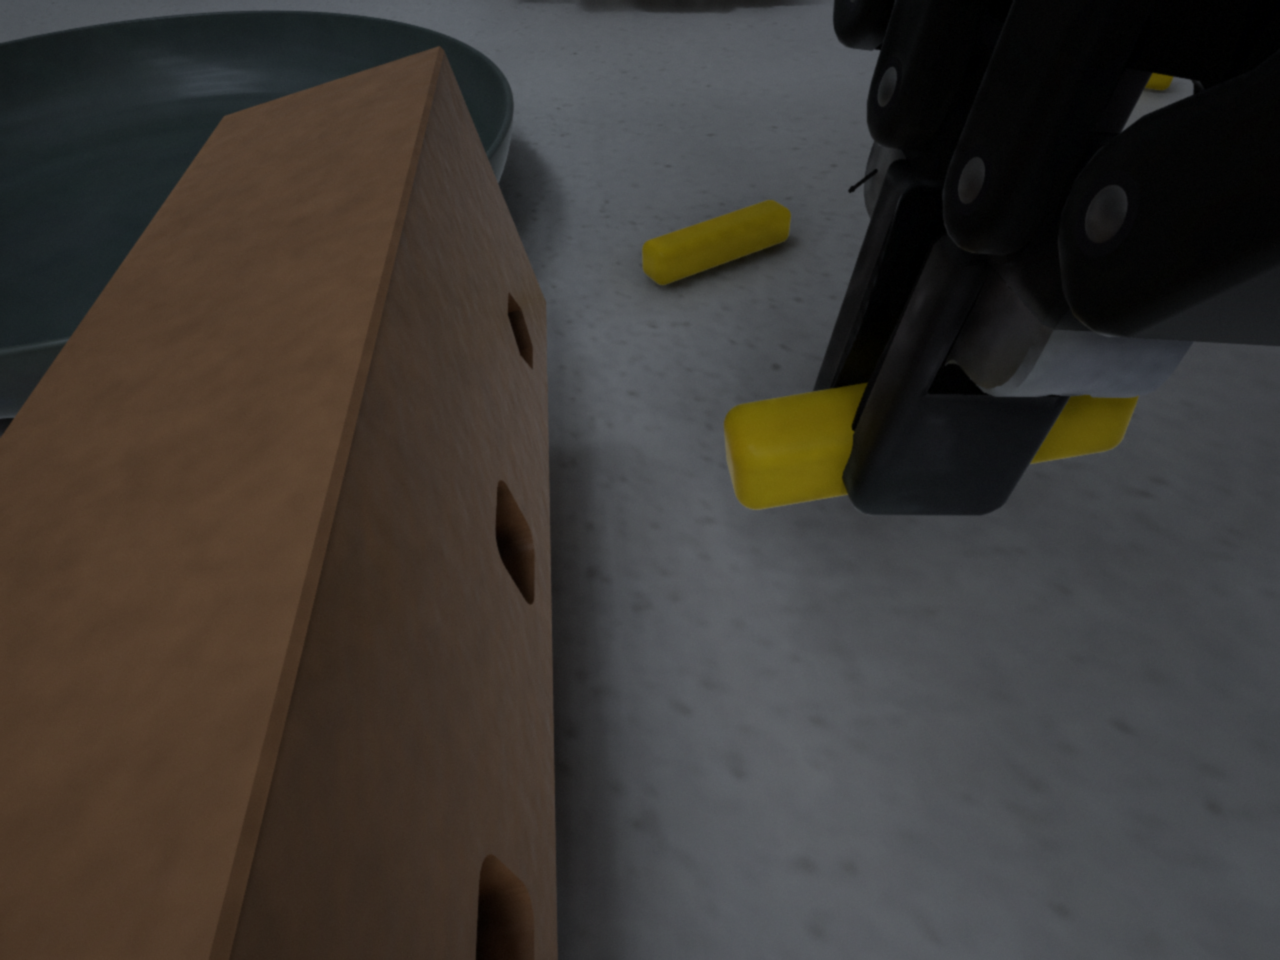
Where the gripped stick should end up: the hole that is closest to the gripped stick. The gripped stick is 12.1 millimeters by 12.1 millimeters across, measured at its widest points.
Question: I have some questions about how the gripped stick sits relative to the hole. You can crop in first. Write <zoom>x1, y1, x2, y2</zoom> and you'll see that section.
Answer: <zoom>420, 190, 980, 750</zoom>
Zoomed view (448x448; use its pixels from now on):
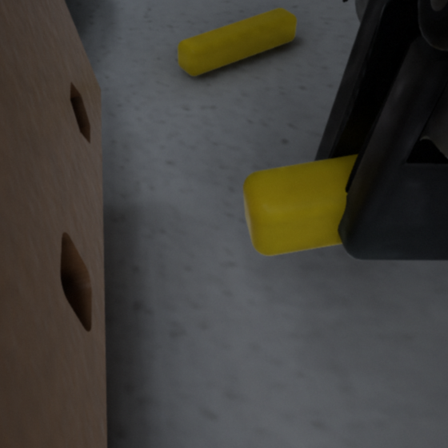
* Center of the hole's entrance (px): (77, 281)
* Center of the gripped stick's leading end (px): (247, 216)
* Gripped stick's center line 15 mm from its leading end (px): (334, 201)
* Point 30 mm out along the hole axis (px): (249, 239)
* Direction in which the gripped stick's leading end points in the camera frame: [-0.99, 0.17, 0.02]
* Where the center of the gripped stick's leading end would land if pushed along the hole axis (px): (77, 259)
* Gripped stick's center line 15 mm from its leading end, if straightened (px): (334, 194)

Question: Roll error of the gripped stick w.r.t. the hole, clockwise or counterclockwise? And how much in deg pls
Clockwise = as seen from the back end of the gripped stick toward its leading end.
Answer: 0°

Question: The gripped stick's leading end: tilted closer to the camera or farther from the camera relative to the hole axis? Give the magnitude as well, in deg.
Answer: Closer, 5°

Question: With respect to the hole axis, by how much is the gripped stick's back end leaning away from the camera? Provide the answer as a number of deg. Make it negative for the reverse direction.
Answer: 5

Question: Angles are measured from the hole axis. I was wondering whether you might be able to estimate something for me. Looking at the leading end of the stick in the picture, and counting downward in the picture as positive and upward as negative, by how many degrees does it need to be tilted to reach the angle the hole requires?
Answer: +4°

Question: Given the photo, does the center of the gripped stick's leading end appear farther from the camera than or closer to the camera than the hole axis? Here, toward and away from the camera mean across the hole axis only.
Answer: Farther

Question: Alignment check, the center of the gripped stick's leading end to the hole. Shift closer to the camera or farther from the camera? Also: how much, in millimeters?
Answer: Closer, 3.5 mm
